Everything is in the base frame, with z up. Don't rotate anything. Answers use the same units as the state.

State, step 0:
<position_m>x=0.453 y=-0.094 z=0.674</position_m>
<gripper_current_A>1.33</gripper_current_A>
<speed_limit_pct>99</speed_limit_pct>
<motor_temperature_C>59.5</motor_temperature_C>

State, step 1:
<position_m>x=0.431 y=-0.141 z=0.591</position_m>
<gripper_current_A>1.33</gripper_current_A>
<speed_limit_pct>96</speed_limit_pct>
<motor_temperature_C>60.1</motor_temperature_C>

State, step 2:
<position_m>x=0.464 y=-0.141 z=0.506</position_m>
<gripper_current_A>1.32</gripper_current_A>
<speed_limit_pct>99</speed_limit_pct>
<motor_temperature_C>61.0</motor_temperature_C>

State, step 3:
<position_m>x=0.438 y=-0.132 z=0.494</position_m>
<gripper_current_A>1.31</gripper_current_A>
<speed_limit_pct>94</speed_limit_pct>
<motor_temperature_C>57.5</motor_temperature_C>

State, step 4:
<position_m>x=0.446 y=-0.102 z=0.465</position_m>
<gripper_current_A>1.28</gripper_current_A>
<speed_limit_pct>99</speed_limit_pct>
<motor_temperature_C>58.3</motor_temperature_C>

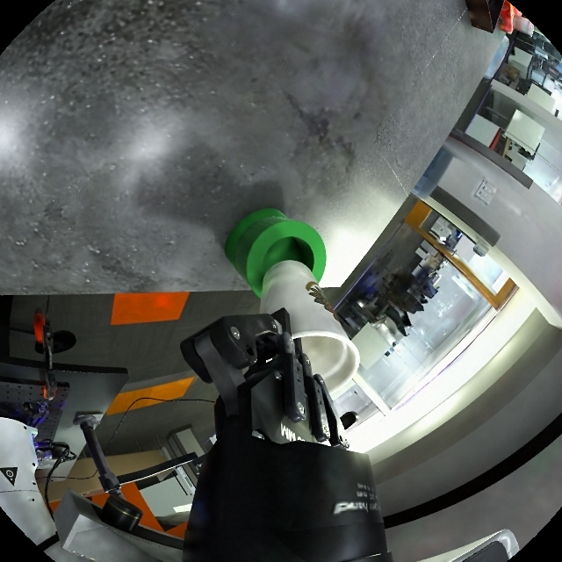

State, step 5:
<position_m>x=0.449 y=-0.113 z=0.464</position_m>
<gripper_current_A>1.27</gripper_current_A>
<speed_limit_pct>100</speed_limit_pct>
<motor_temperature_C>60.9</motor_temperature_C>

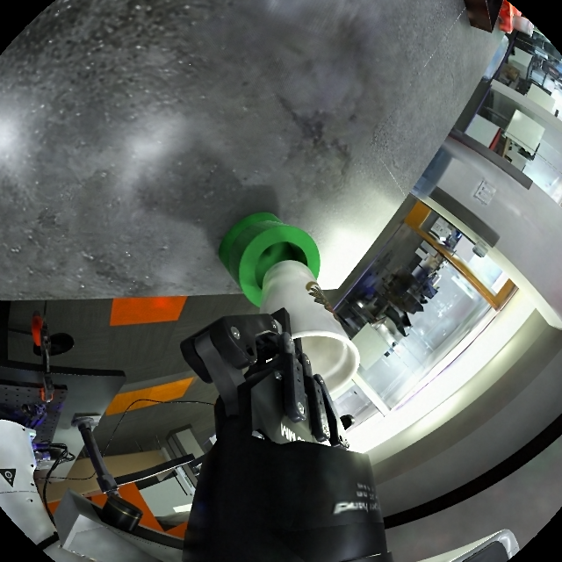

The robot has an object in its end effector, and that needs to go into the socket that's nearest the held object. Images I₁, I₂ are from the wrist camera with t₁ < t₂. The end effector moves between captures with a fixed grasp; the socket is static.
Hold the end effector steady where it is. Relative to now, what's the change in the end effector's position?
x=0.000 y=0.000 z=0.000
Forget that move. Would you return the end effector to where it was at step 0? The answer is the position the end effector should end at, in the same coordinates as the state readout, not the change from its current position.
x=0.453 y=-0.094 z=0.674
